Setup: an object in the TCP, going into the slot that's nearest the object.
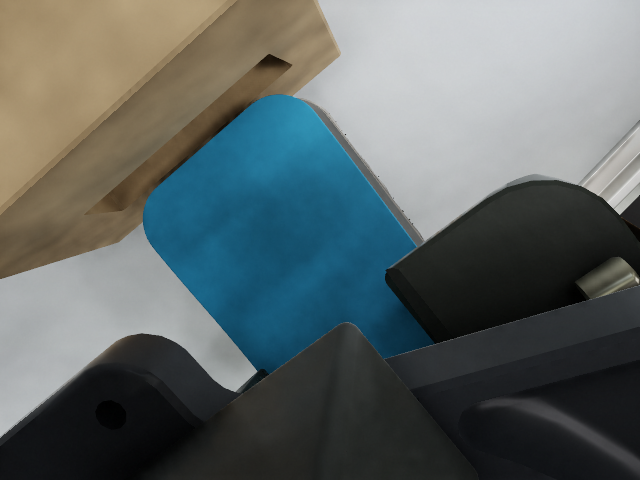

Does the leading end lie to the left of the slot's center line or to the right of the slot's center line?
Right
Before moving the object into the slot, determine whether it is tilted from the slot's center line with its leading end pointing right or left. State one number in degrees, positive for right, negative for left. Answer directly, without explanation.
-0.3
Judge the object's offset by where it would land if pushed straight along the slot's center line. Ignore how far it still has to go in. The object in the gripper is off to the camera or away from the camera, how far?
Away from the camera, 7.4 mm.
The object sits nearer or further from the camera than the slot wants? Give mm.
Further, 7.4 mm.
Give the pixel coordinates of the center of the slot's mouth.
(190, 139)
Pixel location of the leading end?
(212, 145)
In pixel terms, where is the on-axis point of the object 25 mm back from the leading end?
(278, 228)
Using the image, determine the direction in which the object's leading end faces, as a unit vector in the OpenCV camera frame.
[-0.62, -0.78, -0.03]
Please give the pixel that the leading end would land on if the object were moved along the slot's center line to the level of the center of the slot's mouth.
(205, 136)
